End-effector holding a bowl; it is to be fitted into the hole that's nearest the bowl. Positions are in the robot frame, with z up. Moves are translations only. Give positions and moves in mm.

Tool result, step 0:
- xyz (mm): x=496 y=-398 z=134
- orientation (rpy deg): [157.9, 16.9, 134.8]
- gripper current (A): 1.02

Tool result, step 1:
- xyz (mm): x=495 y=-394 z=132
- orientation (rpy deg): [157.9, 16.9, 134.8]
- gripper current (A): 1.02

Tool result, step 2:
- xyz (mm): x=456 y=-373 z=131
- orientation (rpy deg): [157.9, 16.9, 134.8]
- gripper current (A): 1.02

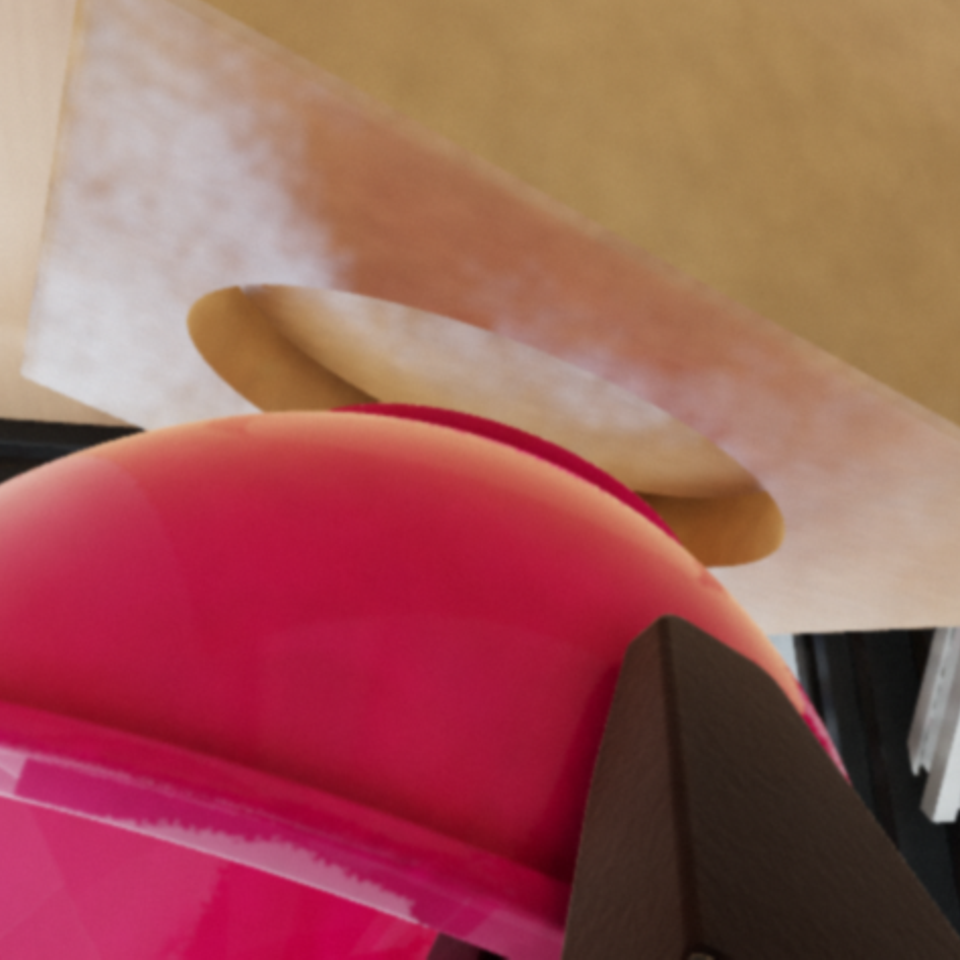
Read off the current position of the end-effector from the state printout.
x=456 y=-373 z=131
